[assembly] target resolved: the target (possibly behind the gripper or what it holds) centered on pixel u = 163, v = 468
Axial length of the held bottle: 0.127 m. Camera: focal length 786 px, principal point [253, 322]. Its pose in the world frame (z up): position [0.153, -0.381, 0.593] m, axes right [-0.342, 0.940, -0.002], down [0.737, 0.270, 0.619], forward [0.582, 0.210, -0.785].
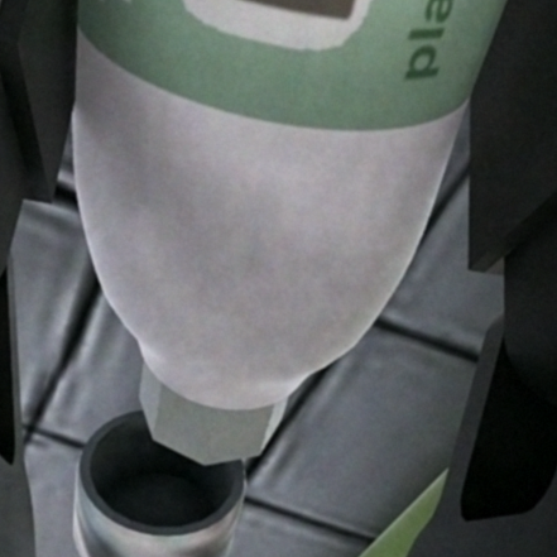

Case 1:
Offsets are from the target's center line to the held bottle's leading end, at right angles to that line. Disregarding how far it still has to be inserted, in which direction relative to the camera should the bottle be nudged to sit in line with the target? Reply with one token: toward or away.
toward
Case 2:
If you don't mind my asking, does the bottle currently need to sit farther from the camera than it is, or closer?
closer
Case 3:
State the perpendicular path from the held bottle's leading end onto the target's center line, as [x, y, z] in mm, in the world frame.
[1.0, -5.3, 0.6]
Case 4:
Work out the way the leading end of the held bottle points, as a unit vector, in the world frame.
[0.98, 0.18, -0.06]
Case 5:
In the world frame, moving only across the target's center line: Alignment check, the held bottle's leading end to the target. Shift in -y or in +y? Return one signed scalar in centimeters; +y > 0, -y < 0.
-0.53
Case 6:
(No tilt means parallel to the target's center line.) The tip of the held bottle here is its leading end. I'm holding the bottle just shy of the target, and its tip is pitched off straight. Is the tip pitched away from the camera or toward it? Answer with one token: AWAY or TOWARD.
AWAY
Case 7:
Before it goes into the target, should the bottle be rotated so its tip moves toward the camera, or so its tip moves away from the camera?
It should be rotated so its tip moves toward the camera.
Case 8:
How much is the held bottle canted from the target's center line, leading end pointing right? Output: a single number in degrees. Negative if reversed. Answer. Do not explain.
-1
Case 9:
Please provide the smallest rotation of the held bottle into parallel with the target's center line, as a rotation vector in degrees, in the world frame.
[1, -4, 0]
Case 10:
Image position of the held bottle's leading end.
[210, 408]
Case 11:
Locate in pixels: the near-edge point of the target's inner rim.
[152, 527]
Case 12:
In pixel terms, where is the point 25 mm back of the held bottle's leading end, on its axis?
[238, 268]
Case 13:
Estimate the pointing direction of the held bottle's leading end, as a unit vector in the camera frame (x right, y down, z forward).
[-0.17, 0.74, 0.65]
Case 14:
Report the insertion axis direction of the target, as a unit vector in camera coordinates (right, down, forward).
[-0.16, 0.78, 0.60]
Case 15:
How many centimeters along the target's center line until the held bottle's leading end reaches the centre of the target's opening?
1.27 cm
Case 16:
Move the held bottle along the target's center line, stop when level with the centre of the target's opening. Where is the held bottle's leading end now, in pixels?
[200, 469]
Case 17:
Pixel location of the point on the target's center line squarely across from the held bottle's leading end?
[172, 407]
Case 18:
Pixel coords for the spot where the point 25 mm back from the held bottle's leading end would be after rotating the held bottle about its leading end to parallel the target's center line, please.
[237, 260]
